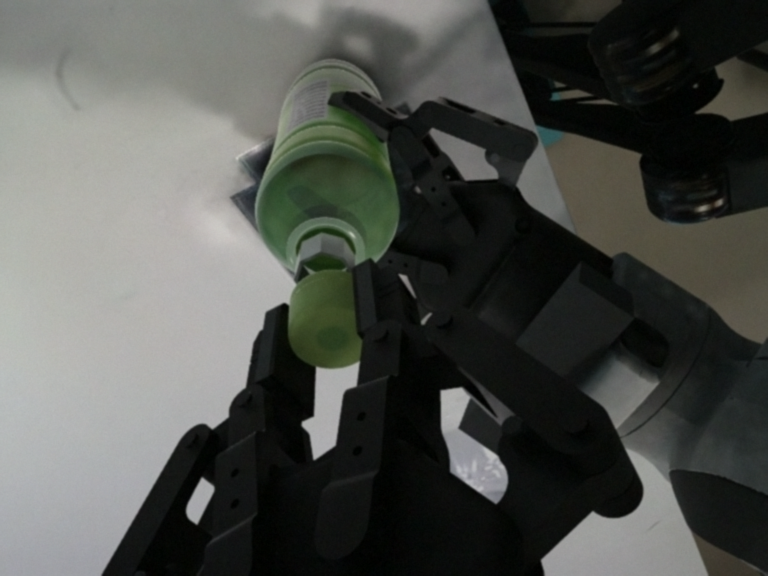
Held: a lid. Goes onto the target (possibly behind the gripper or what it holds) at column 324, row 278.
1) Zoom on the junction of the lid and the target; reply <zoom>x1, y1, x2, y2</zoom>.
<zoom>210, 210, 390, 390</zoom>
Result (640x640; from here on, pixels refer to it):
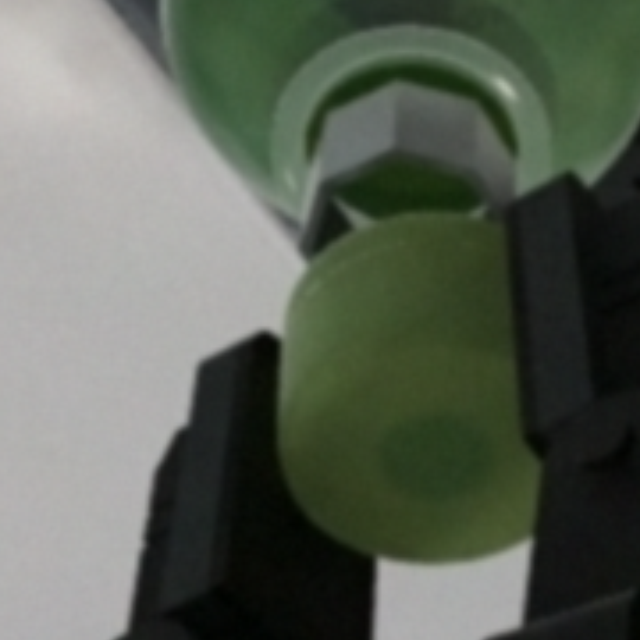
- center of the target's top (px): (407, 241)
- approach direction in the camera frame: [-0.06, -0.57, 0.82]
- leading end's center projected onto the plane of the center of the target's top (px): (439, 186)
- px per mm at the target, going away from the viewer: 7.6
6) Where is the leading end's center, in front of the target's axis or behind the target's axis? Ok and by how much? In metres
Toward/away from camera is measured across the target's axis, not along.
0.0073 m in front
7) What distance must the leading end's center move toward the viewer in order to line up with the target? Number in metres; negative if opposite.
-0.0073
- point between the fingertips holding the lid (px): (440, 370)
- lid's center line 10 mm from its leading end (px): (435, 401)
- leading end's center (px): (434, 336)
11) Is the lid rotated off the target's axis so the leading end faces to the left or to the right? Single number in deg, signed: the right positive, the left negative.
-2
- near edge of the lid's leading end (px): (440, 212)
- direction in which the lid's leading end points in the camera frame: [-0.08, -0.59, 0.80]
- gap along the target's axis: 0.0272 m
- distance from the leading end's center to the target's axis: 0.0079 m
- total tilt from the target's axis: 2°
